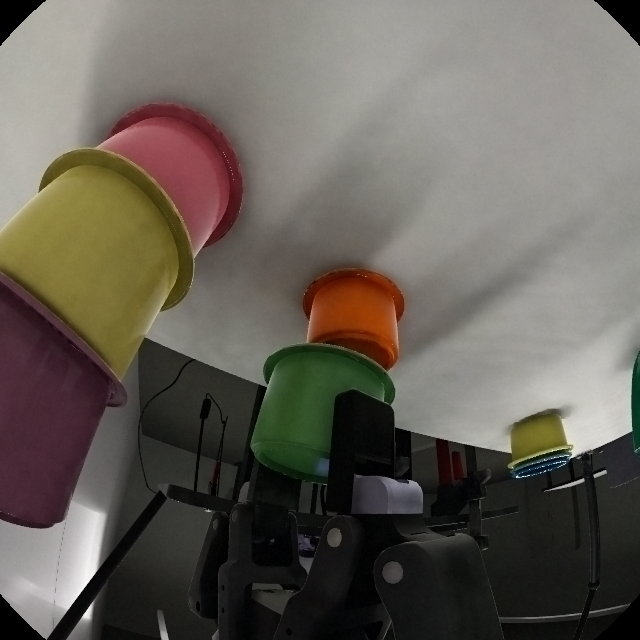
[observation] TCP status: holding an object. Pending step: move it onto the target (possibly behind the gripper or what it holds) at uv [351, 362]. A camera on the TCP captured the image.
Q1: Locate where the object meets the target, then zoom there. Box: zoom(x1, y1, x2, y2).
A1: zoom(210, 320, 440, 550)
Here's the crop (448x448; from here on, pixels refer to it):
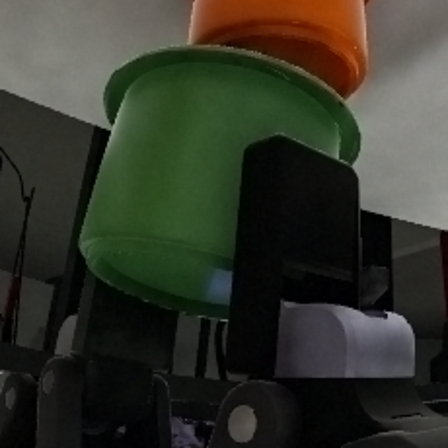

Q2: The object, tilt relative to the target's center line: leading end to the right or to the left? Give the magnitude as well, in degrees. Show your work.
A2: Leading end at (230, 126)
30 mm back along its center line: (198, 258)
If it were straight, that would be at (217, 265)
The difference has a component of 18.5 px to the left
At about 5.37 px/mm, that's 18.5 / 5.37 = 3.4 mm
Its back end leans asin(3.4 / 30) = 7° that way, so its leading end points to the right
Answer: right, 7°

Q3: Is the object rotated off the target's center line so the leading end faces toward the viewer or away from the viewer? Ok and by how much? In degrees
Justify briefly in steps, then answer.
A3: If it were straight, the object would be seen about 63° from end-on
It's seen about 59° from end-on
Its back end leans 63 - 59 = 4° toward the viewer, so its leading end points away from the viewer
Answer: away, 4°

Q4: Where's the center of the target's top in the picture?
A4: (276, 82)

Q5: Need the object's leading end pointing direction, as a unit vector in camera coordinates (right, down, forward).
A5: [0.21, -0.70, 0.69]

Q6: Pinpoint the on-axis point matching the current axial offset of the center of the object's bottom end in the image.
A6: (274, 131)

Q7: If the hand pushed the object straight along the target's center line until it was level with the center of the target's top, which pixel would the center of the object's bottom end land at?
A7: (235, 78)
